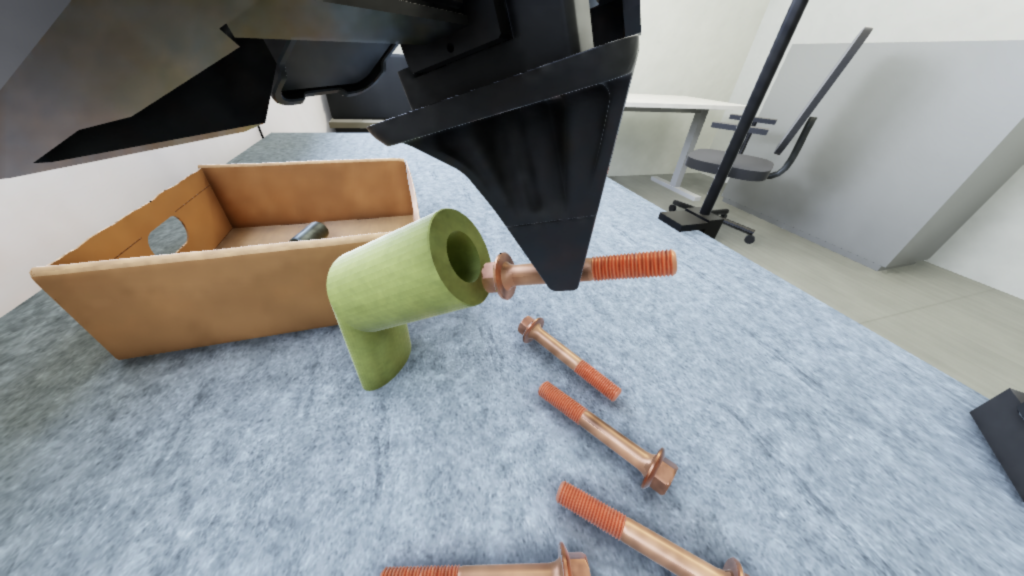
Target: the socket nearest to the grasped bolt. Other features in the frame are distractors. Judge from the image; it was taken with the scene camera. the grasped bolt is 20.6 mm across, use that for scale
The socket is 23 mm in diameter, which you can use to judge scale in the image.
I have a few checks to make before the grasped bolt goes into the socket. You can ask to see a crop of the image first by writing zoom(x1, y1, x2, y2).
zoom(420, 60, 750, 390)
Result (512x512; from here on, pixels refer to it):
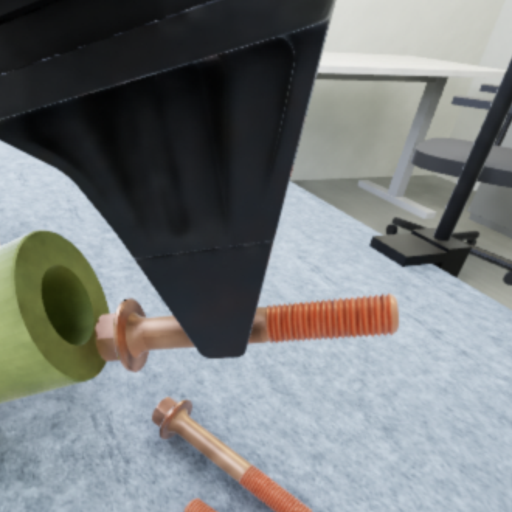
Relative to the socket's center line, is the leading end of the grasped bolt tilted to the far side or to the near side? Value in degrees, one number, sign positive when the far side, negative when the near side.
0
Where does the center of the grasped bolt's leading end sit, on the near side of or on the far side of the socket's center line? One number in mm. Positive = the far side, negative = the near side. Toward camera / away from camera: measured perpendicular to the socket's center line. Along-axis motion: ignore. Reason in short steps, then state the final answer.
Leading end at (106, 337), socket at (69, 304)
Gap along the axis ≈ 4.1 mm
Pushed straight in, it lands at (94, 341)
Its miss has a component of 12.2 px to the far side
Scale that way ≈ 1.9 px/mm
Offset = 12.2 / 1.9 = 6.4 mm
=> 6.4
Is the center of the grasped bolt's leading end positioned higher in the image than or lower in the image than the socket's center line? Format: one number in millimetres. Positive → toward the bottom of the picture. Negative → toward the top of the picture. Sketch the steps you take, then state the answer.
Leading end at (106, 337), socket at (69, 304)
Gap along the axis ≈ 4.1 mm
Pushed straight in, it lands at (94, 341)
Its miss has a component of 42.1 px toward the bottom of the picture
Scale that way ≈ 3.55 px/mm
Offset = 42.1 / 3.55 = 11.9 mm
=> 11.9
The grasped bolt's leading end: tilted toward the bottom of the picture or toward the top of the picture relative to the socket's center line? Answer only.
Up
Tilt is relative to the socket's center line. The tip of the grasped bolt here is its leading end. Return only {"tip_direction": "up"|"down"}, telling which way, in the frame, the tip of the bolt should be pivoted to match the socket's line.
{"tip_direction": "down"}
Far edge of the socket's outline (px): (90, 299)
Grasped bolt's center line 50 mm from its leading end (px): (286, 322)
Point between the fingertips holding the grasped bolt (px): (232, 341)
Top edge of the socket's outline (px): (55, 264)
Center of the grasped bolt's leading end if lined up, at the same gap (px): (81, 300)
